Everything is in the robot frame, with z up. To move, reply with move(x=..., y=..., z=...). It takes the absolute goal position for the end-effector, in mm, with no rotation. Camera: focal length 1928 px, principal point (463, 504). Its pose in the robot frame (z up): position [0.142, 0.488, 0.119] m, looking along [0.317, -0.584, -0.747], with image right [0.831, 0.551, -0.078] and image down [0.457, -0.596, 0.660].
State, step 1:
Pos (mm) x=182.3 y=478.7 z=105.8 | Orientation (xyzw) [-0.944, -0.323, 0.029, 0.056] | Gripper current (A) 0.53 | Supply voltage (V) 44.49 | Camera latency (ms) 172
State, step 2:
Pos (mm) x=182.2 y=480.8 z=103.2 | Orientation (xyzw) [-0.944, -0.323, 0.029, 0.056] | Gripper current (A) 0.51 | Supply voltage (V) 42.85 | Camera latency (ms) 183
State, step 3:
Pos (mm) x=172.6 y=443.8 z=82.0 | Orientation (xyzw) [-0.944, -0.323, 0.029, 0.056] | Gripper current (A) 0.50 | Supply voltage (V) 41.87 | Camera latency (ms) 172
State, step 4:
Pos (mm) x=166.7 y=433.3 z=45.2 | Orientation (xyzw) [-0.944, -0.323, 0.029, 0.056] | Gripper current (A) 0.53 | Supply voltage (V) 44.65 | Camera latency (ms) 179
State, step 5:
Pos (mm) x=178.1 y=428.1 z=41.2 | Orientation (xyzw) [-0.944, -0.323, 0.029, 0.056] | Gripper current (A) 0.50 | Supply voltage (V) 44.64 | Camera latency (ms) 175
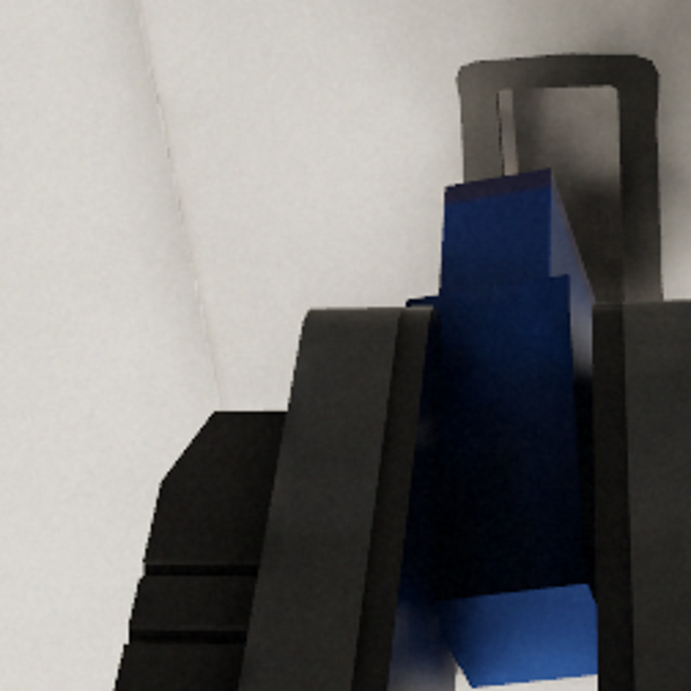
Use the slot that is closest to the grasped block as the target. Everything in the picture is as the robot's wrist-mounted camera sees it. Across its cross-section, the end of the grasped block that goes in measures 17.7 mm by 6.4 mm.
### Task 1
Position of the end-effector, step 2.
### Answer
x=182.2 y=480.8 z=103.2
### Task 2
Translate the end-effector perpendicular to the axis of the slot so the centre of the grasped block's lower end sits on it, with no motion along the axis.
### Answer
move(x=179.3, y=429.2, z=41.2)
